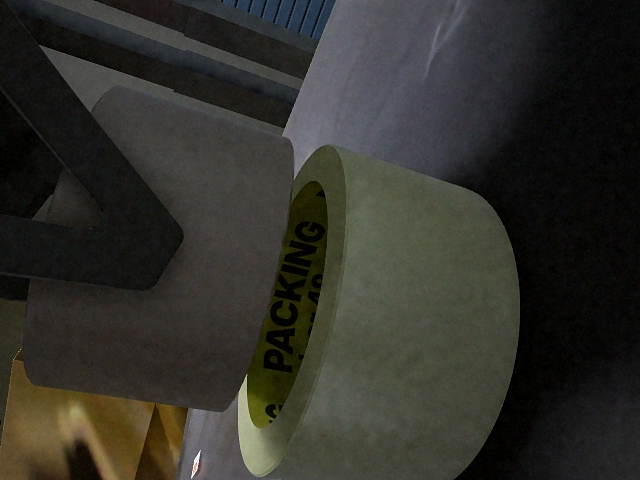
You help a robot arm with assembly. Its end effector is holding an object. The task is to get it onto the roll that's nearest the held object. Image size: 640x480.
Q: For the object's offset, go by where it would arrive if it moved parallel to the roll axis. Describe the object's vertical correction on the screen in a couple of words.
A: Move it down
